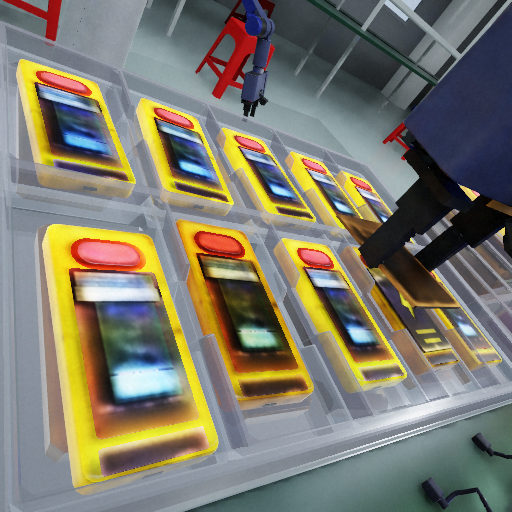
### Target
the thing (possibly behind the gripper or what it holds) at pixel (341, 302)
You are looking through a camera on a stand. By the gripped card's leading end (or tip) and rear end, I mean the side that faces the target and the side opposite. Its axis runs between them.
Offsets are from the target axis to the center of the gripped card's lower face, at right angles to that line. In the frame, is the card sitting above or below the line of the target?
Below
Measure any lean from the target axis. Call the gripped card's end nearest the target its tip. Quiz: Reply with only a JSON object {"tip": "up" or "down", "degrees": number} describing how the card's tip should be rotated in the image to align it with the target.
{"tip": "up", "degrees": 6}
